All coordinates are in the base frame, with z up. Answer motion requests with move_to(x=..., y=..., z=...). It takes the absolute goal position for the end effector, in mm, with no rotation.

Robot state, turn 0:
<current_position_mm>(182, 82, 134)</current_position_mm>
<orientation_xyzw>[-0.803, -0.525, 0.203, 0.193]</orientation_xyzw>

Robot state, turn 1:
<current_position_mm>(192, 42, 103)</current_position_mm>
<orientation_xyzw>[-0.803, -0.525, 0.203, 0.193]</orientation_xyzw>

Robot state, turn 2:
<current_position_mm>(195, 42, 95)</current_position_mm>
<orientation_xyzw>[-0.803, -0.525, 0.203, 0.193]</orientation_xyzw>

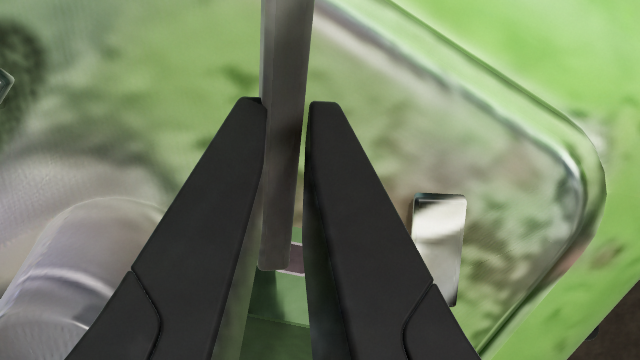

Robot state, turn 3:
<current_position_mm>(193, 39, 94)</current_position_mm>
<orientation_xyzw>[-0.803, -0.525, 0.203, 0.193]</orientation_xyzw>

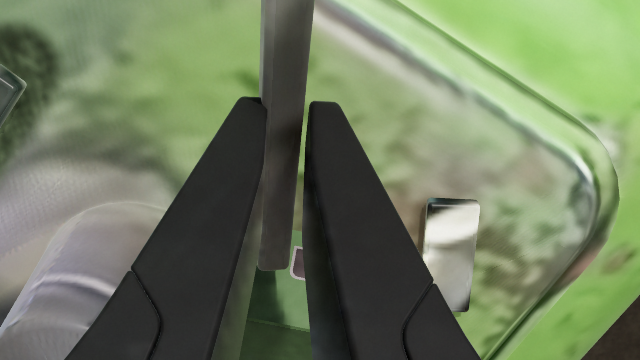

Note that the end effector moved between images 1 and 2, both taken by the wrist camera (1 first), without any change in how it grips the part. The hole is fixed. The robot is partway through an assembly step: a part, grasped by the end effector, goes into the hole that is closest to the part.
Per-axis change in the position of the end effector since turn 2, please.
(-2, -3, -1)
